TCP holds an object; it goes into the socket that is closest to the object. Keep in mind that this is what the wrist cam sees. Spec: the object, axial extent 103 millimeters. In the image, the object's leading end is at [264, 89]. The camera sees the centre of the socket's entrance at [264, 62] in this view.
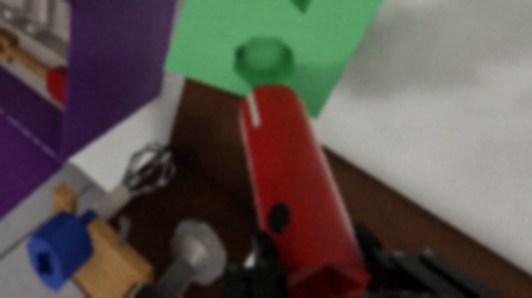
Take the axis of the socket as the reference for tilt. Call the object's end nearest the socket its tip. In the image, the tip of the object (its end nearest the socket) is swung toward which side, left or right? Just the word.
left

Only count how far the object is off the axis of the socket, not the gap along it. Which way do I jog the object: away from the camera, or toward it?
toward

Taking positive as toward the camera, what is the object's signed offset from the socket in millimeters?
-10.3 mm

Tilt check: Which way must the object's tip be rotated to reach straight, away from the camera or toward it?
The tip must be rotated 4° away from the camera.

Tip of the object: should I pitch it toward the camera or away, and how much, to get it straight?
Away, 4°
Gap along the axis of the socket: 11.6 mm
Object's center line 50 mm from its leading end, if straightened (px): [266, 158]
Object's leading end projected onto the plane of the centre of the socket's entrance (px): [264, 76]
